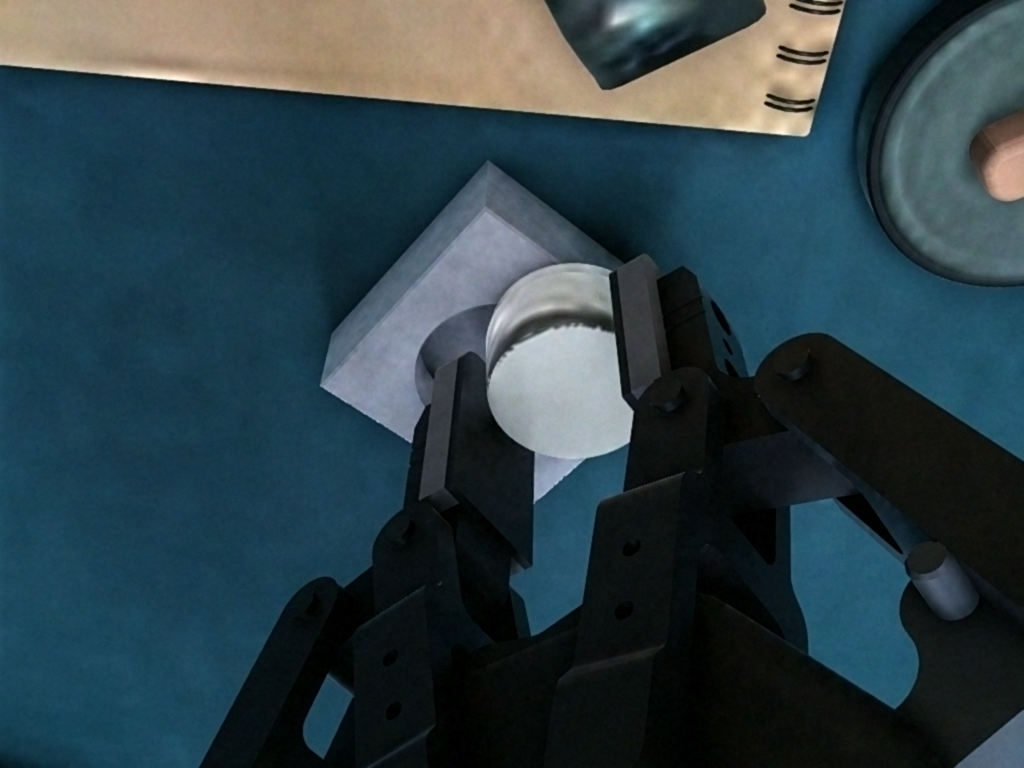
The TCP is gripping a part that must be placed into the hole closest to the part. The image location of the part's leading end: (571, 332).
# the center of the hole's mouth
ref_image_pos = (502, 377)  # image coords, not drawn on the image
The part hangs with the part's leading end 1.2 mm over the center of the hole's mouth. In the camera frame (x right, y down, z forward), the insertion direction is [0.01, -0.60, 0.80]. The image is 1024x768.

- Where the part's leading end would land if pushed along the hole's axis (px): (571, 328)
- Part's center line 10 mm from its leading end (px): (573, 364)
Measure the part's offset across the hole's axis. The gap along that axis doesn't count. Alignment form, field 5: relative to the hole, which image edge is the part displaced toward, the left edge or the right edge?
Right edge
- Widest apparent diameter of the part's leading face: 164 px
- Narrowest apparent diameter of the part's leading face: 134 px
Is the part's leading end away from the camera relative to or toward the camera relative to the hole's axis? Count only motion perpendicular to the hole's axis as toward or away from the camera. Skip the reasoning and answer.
Toward
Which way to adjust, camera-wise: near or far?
Far.
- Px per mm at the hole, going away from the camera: 4.3
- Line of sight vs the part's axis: 35°
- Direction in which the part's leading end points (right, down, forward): [0.02, -0.60, 0.80]
